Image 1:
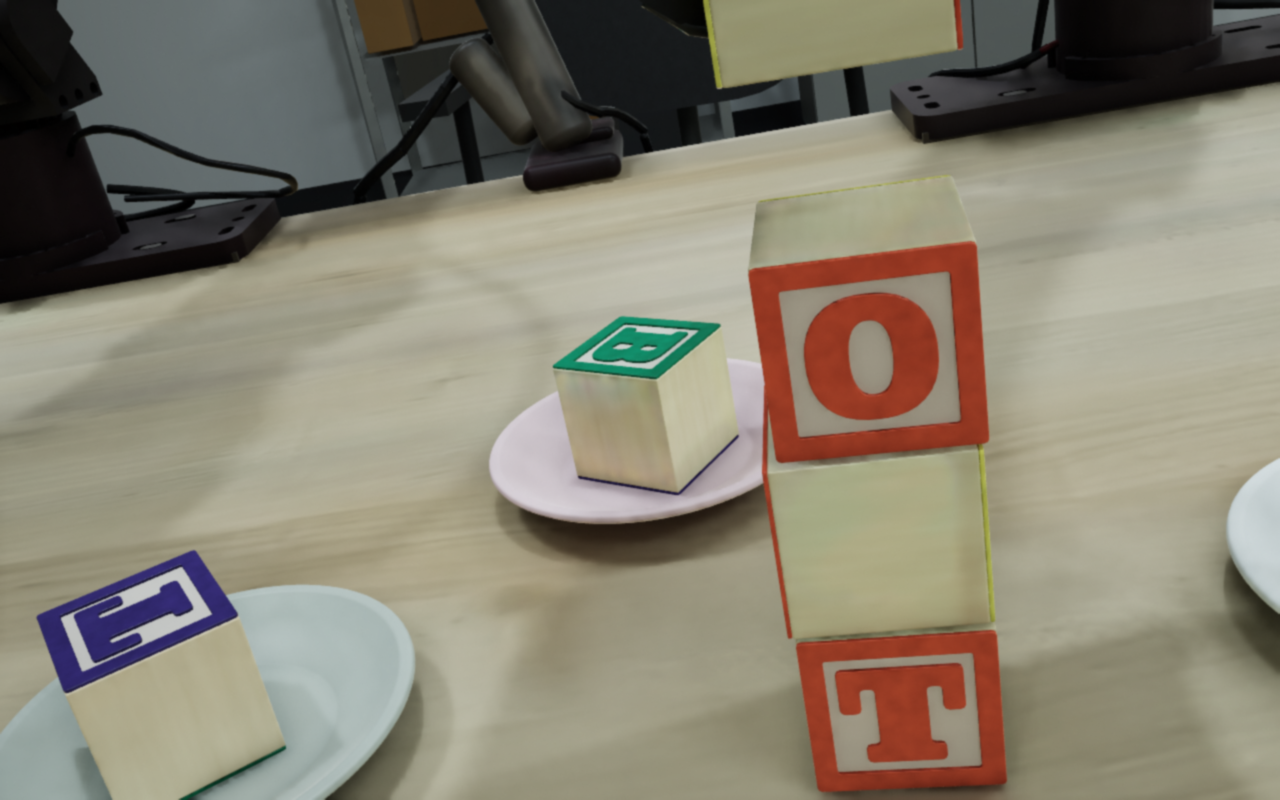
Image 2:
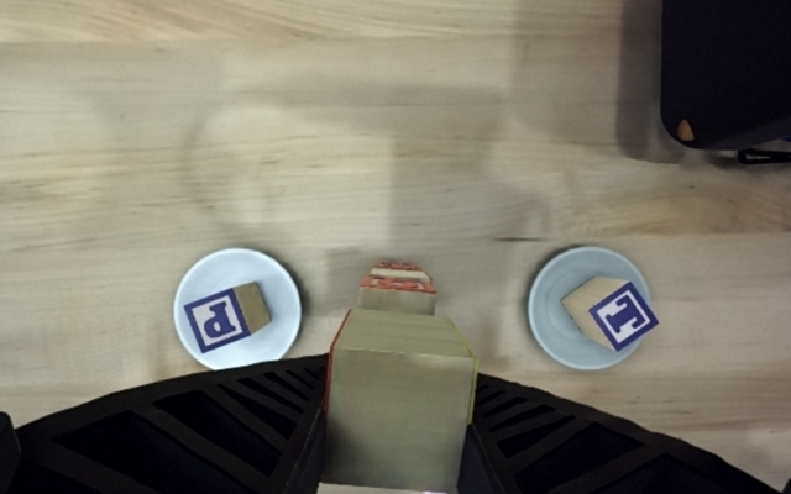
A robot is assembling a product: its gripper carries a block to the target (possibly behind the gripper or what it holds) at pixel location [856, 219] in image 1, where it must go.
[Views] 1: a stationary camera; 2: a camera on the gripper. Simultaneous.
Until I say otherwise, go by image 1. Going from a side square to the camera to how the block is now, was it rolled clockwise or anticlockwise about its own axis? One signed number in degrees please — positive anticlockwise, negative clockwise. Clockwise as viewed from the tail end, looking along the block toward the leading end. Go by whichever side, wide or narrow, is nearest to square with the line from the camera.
0

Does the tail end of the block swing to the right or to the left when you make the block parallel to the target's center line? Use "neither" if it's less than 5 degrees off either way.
neither

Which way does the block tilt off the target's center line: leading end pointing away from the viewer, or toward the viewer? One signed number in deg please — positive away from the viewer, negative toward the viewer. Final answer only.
-3

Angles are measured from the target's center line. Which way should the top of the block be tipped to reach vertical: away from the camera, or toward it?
toward

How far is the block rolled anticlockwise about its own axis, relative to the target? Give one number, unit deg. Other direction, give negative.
0

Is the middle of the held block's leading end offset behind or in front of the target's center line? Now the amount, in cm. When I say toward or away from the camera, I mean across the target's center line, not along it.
0.32 cm behind

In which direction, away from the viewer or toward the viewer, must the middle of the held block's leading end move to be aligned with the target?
toward
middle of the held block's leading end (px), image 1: (836, 52)
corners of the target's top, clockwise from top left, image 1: (755, 200), (953, 173), (978, 241), (746, 271)
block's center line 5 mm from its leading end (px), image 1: (832, 14)
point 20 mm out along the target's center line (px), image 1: (840, 74)
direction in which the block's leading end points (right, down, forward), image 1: [0.18, 0.91, 0.38]
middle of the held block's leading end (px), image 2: (395, 359)
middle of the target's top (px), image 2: (394, 327)
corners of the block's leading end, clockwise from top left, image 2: (349, 307), (450, 317), (439, 410), (341, 401)
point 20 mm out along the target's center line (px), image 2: (395, 346)
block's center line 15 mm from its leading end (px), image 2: (396, 386)
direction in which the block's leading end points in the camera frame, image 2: [-0.02, -0.06, 1.00]
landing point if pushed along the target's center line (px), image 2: (394, 336)
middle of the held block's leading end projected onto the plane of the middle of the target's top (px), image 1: (854, 212)
